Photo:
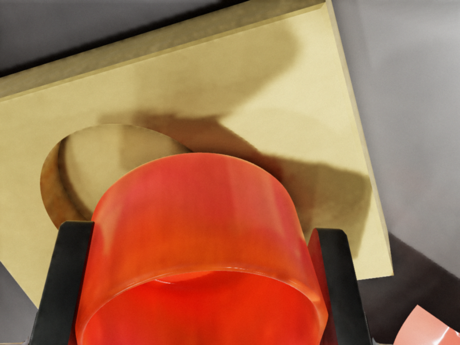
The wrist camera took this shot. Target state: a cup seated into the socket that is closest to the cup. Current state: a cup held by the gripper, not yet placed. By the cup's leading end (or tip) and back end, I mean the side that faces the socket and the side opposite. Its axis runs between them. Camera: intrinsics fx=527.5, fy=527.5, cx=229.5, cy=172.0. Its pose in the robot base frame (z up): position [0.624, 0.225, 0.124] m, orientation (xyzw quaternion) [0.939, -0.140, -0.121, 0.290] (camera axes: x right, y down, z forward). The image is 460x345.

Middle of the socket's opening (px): x=134, y=208
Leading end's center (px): x=194, y=224
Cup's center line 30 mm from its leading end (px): x=202, y=328
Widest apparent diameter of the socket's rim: 197 px
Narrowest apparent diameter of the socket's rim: 143 px
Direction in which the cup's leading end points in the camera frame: [-0.10, -0.66, 0.74]
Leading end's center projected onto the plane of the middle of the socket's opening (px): x=199, y=207
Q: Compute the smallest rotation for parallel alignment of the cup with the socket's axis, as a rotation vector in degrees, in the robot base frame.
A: [-11, -11, 0]
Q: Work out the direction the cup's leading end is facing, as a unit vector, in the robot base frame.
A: [-0.20, 0.18, -0.96]
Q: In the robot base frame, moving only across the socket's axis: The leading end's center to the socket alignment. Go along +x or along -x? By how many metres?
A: -x, 0.0178 m
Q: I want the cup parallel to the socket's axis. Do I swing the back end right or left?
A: Left
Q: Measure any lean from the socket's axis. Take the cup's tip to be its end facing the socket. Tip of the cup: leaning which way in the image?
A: Left
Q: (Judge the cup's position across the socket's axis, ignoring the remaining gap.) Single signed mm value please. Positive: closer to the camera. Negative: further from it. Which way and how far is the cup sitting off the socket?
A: 8.4
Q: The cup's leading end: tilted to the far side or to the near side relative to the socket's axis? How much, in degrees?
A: Near side, 1°
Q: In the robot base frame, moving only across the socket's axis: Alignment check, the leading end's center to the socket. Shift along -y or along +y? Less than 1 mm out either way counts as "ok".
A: +y
